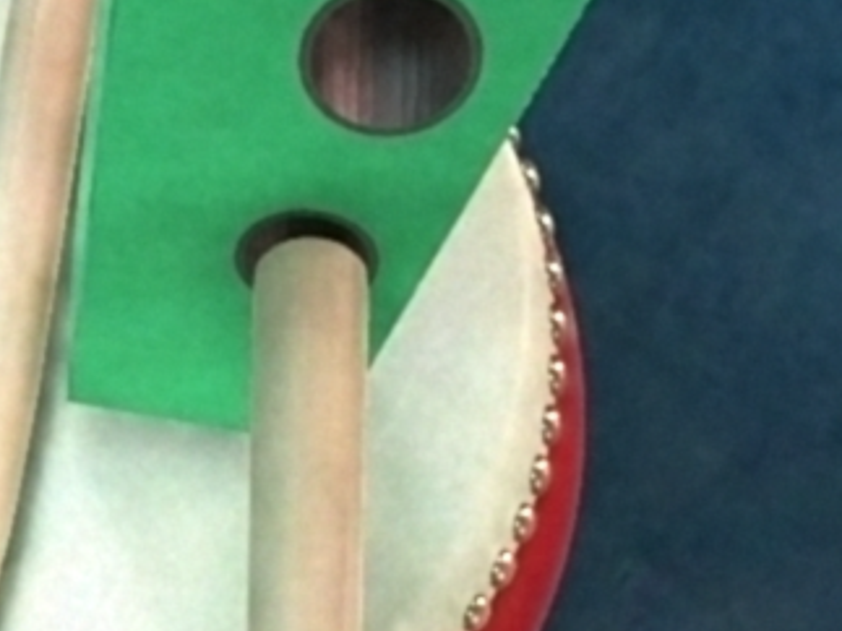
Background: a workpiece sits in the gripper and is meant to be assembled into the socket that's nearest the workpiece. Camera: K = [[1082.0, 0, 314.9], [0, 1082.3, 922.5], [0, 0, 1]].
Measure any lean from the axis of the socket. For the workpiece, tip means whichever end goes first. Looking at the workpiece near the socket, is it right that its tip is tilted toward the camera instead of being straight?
Yes
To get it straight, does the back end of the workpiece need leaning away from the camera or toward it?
Toward the camera
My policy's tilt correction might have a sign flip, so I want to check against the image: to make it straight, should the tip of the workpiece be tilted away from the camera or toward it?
The tip should be tilted away from the camera.
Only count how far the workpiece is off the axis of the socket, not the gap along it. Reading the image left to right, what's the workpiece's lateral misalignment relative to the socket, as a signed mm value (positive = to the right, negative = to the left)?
+0.7 mm
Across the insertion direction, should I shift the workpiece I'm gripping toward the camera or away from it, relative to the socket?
I should shift it away from the camera.
